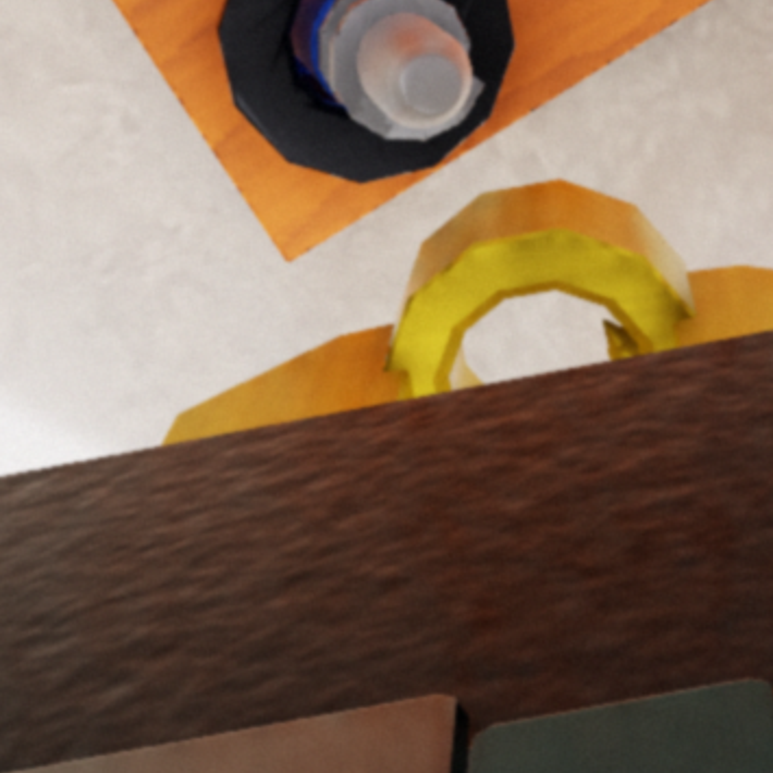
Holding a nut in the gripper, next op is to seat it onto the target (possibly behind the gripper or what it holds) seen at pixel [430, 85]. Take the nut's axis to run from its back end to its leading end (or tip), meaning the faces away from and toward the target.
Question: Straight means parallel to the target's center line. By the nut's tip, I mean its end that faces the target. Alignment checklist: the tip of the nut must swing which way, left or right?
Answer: left

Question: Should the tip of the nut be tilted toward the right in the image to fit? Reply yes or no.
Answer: no

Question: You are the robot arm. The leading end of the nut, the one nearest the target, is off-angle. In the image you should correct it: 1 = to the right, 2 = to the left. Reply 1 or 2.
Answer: 2

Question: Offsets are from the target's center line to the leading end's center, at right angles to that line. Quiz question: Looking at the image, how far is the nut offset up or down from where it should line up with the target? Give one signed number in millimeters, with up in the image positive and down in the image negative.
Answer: -17.0 mm

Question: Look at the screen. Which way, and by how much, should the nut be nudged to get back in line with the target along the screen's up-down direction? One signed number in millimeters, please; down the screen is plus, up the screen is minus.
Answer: -17.0 mm

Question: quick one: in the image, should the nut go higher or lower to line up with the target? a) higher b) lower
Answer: a

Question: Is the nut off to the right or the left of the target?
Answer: It's off to the right.
